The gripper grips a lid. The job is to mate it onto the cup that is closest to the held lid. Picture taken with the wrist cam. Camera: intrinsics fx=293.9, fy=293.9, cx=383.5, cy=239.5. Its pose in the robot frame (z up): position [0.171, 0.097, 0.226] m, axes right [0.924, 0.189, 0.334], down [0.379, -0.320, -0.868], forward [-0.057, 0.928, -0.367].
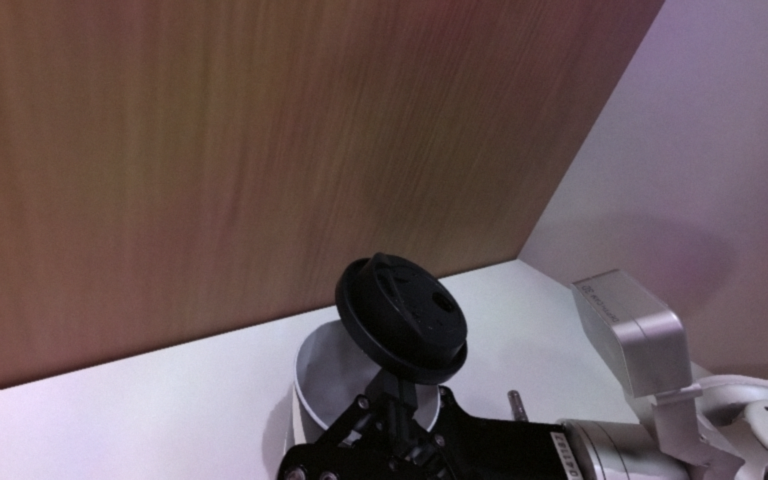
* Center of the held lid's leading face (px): (399, 316)
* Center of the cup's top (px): (370, 369)
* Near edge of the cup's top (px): (338, 437)
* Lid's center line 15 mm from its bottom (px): (413, 300)
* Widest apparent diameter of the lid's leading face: 150 px
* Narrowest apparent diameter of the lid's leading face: 84 px
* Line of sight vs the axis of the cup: 46°
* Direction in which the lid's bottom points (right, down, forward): [-0.51, 0.76, 0.40]
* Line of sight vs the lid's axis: 56°
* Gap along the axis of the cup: 26.5 mm
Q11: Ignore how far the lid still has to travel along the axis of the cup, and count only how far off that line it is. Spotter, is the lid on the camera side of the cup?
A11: No
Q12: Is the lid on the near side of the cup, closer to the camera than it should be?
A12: No
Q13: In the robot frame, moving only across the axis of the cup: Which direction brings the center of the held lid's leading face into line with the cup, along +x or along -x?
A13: -x
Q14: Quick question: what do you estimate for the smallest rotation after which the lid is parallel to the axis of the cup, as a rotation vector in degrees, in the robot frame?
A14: [-2, -12, 0]
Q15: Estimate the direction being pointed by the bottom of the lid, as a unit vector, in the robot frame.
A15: [-0.21, 0.03, -0.98]
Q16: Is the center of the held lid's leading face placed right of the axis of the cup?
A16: Yes
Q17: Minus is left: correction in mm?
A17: -2.9 mm
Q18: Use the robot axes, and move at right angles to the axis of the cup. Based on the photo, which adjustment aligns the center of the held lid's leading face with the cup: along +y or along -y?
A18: -y
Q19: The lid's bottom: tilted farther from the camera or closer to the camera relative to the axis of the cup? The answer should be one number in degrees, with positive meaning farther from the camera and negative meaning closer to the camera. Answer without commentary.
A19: 1
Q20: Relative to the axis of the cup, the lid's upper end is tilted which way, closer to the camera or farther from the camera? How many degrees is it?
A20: 1° closer
